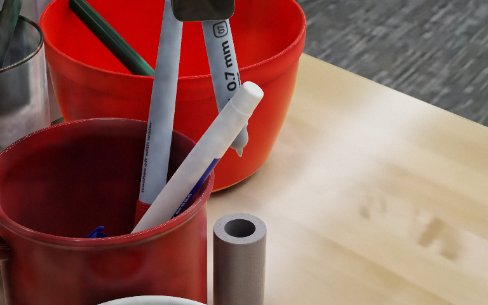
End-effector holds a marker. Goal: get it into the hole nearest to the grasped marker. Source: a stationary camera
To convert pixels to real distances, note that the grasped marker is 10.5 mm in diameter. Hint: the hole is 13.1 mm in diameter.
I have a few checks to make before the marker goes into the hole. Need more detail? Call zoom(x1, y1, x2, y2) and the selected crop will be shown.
zoom(130, 70, 350, 290)
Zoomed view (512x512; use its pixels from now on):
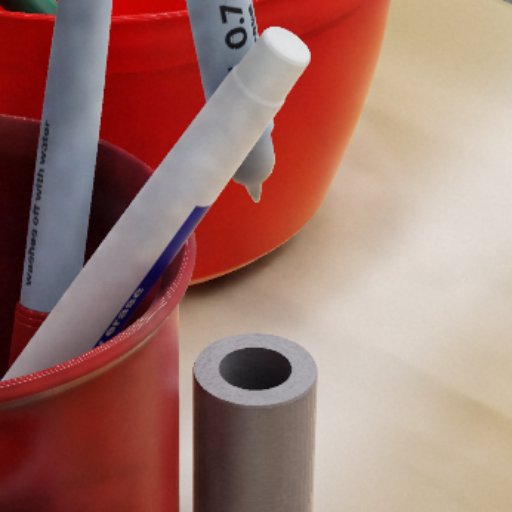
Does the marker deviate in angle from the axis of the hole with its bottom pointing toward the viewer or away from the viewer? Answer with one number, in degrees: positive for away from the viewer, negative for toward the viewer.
+4
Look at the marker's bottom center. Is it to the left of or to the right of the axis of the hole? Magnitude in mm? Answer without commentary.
left, 0.3 mm
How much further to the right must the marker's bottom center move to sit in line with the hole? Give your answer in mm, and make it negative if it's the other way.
+0.3
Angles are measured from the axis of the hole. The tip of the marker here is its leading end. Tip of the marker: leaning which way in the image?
Right
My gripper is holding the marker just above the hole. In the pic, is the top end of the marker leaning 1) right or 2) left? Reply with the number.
2
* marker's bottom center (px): (256, 201)
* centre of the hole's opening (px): (255, 368)
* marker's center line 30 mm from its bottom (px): (228, 53)
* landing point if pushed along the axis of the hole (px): (253, 368)
